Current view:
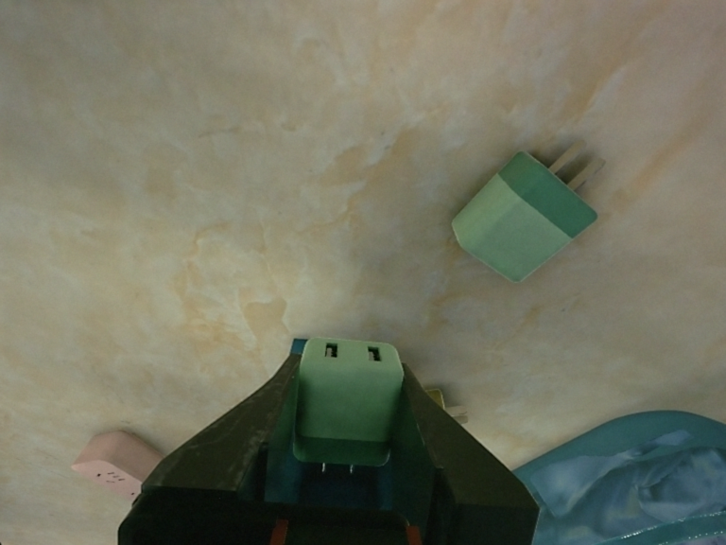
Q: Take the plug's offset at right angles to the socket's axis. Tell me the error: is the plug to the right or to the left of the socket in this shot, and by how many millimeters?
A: To the left, 2 millimeters

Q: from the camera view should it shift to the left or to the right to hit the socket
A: to the right

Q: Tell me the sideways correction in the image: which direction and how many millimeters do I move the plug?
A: Right, 2 mm

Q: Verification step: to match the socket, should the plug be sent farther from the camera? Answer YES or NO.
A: YES

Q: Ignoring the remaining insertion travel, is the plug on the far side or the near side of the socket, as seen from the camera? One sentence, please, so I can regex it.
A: It is on the near side.

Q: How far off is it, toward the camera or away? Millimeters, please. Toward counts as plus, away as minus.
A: +2 mm

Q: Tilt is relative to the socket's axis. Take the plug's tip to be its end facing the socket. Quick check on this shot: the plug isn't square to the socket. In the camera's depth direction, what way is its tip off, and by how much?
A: Toward the camera, 21°

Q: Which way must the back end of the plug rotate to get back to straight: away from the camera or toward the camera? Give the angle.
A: Toward the camera, 21°

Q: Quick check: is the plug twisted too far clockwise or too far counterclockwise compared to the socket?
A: counterclockwise

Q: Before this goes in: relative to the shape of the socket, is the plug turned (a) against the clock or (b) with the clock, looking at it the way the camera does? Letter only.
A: a

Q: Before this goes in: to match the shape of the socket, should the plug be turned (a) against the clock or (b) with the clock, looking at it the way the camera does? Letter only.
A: b
